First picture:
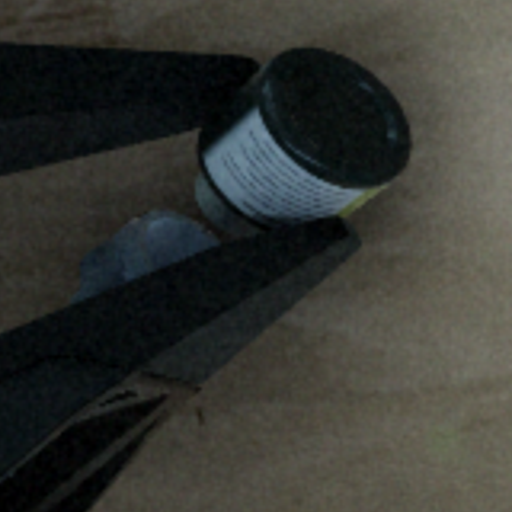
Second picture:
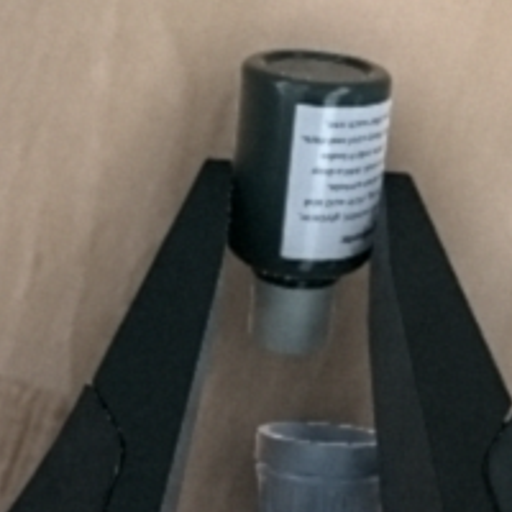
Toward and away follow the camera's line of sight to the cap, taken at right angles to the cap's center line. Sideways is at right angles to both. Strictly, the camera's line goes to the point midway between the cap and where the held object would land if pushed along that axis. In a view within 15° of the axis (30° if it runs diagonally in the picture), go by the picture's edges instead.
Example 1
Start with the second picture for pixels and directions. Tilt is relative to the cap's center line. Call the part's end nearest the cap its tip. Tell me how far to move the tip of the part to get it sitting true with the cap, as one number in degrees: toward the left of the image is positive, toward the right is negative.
-1.5°
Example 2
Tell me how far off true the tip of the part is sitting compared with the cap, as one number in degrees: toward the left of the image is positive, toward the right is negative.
1.5°
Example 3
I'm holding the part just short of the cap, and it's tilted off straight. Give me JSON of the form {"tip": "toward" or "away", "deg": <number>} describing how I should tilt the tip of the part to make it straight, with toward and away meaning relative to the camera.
{"tip": "toward", "deg": 22.4}
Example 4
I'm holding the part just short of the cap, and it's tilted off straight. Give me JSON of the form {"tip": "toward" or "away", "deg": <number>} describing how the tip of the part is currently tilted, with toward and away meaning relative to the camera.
{"tip": "away", "deg": 22.4}
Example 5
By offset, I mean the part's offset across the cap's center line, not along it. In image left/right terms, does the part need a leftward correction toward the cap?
No
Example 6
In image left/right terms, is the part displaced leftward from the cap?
Yes
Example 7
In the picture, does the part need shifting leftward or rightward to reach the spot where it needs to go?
It needs shifting rightward.
